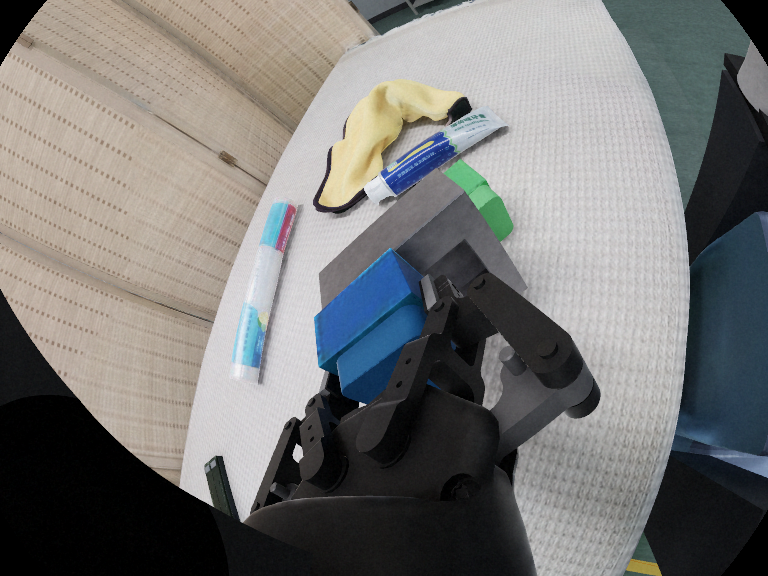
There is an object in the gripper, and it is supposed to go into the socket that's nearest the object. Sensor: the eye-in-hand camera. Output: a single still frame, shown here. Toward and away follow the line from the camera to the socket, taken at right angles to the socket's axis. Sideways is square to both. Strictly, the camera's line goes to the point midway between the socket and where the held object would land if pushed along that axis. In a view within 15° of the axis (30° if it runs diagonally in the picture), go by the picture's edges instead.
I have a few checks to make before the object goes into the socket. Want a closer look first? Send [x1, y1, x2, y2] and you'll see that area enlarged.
[130, 130, 530, 530]
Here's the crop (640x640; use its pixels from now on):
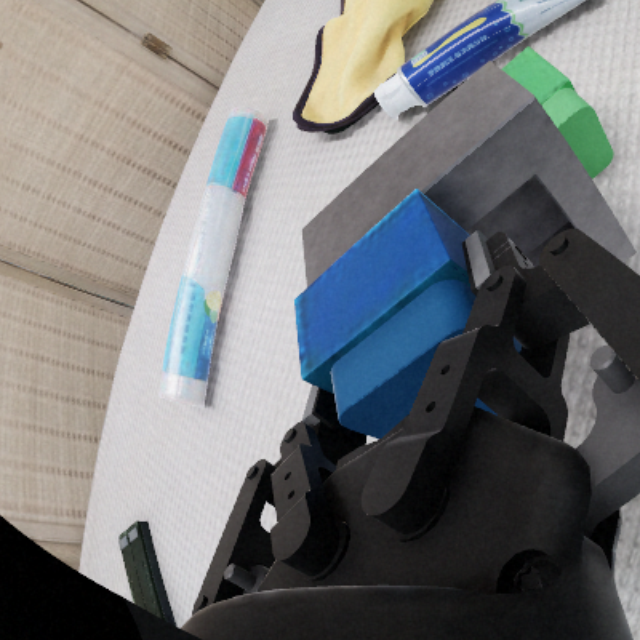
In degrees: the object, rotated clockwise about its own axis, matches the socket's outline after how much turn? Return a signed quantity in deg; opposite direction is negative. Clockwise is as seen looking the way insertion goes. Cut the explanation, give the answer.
1
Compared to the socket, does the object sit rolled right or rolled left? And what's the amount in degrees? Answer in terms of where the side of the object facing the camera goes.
1 degree left
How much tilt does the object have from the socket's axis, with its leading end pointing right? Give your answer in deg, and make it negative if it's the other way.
0
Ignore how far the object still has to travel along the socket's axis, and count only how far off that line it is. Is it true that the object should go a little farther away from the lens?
Yes
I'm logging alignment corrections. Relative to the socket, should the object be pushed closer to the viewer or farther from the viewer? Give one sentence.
It should be pushed farther from the viewer.
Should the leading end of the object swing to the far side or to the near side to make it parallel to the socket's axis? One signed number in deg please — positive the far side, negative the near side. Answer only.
1
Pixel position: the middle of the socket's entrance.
[512, 271]
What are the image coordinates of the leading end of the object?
[409, 287]
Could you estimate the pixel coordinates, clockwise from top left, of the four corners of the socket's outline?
[404, 280], [535, 173], [602, 262], [493, 345]
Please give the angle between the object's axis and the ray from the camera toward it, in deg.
45
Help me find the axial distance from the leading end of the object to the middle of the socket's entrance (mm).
4.1
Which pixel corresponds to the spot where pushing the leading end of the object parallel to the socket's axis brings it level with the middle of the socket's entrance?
[407, 280]
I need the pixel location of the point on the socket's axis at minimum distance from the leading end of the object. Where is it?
[516, 277]
